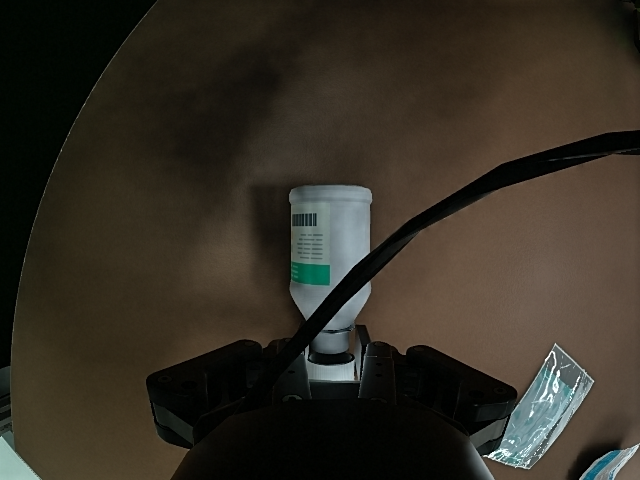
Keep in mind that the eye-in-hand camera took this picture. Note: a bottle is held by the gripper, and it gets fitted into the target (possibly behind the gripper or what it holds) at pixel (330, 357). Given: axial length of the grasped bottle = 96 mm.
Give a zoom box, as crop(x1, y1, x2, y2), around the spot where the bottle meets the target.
crop(190, 230, 410, 450)
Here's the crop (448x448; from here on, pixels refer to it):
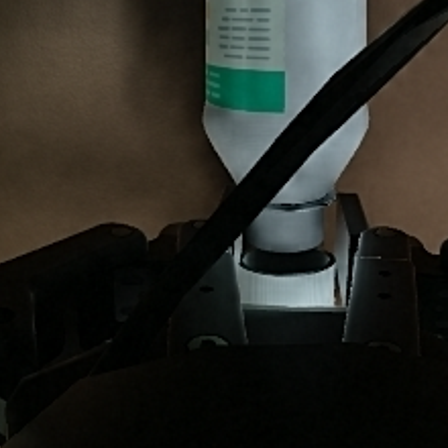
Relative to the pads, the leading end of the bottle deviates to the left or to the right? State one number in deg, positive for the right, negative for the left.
+3
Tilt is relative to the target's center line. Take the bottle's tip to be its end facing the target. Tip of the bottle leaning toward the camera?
No
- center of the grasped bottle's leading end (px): (284, 238)
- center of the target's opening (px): (286, 259)
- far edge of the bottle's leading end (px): (284, 224)
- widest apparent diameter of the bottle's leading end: 78 px
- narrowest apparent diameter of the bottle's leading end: 29 px
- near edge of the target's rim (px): (286, 274)
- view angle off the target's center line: 70°
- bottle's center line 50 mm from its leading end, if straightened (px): (285, 75)
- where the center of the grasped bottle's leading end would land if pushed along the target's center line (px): (284, 255)
